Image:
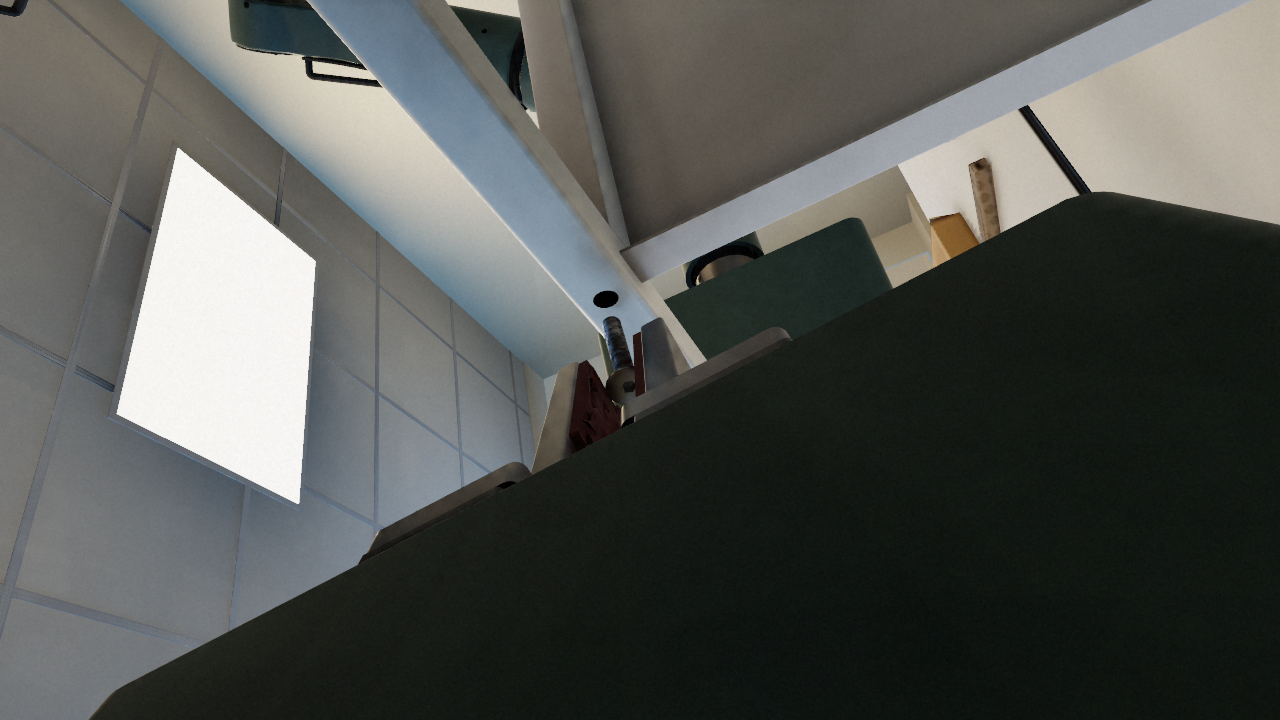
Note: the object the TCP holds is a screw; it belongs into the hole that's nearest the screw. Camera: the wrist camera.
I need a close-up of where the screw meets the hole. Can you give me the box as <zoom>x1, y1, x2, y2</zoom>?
<zoom>480, 260, 690, 470</zoom>
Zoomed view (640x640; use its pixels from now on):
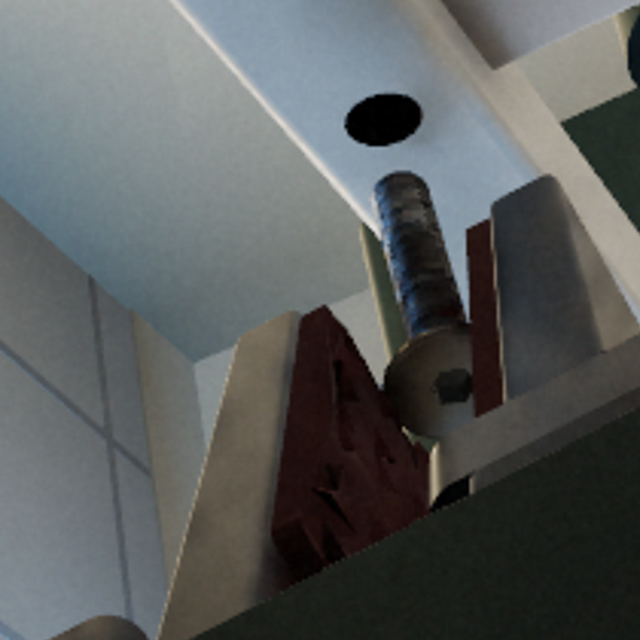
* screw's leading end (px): x=398, y=191
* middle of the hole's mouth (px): x=383, y=119
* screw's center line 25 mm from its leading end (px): x=451, y=380
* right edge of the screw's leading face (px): x=427, y=185
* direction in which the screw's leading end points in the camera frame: [-0.18, -0.59, 0.79]
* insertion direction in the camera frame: [-0.18, -0.78, 0.60]
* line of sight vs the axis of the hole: 48°
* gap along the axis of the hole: 5 mm
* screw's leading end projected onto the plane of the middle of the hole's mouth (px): x=390, y=150
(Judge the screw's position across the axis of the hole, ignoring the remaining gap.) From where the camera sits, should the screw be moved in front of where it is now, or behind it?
in front
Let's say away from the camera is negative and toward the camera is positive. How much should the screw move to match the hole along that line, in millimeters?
+4 mm
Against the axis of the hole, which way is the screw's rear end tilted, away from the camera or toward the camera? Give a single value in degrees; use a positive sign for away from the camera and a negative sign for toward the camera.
-15
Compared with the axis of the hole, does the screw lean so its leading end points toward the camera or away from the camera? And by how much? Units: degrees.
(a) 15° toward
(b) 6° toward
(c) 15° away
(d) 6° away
c
